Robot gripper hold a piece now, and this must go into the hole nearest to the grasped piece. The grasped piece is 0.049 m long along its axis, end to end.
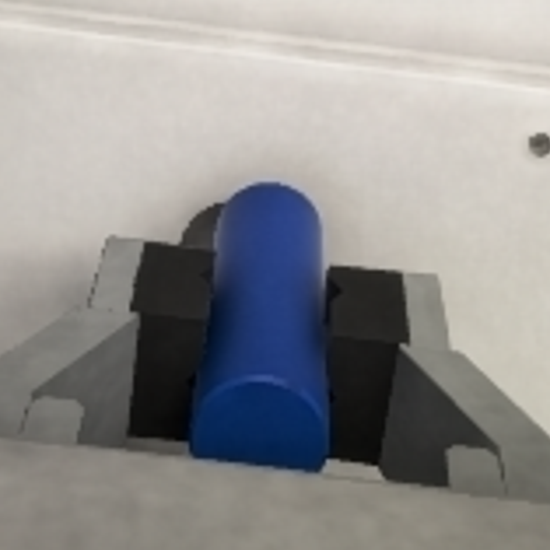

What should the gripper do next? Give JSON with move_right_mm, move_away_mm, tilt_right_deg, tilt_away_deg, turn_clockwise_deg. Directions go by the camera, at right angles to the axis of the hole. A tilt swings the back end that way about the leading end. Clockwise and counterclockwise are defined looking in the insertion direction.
{"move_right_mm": -5.1, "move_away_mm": 7.1, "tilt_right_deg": 0, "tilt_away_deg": -4, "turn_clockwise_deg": 0}

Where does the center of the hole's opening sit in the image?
(233, 255)

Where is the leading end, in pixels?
(269, 230)

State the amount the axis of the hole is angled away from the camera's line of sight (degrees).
25.0°

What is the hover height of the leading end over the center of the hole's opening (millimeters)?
6 mm

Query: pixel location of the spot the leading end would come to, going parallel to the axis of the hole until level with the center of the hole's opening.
(270, 215)
